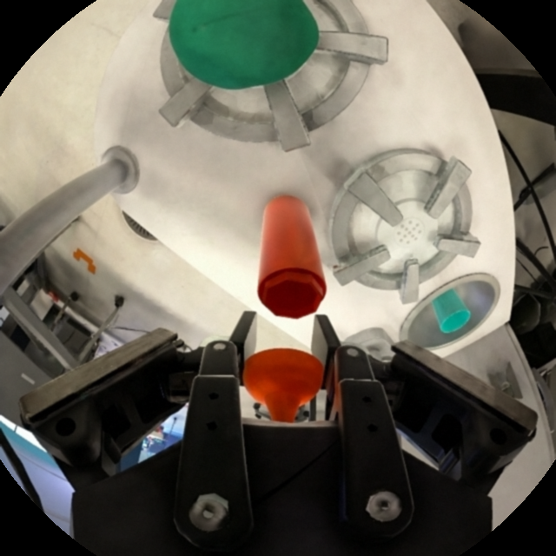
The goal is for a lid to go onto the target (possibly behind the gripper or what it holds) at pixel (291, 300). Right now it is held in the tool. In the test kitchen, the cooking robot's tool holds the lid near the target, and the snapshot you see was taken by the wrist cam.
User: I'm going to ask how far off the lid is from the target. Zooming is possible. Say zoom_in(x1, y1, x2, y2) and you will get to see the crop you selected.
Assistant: zoom_in(140, 210, 410, 480)
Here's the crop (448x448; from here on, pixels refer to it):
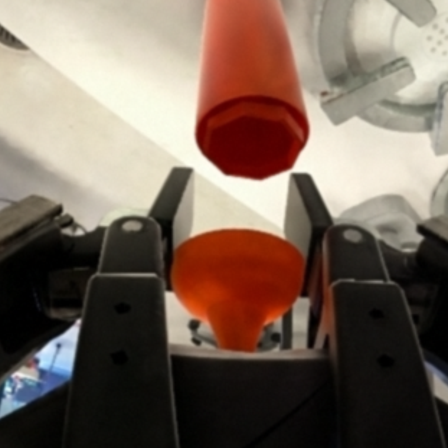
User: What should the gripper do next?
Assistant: Tilt the lid's rear end 13° away from the camera, pivoting on its leading end. Move the lid 2 mm right and 12 mm toward the camera. Then slide it straight on.
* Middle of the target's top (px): (252, 149)
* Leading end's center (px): (237, 272)
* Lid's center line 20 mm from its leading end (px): (233, 340)
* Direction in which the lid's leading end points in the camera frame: [0.05, -0.49, 0.87]
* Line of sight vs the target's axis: 48°
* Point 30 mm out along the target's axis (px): (248, 242)
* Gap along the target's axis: 33 mm
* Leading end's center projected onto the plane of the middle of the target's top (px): (242, 174)
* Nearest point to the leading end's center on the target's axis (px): (248, 253)
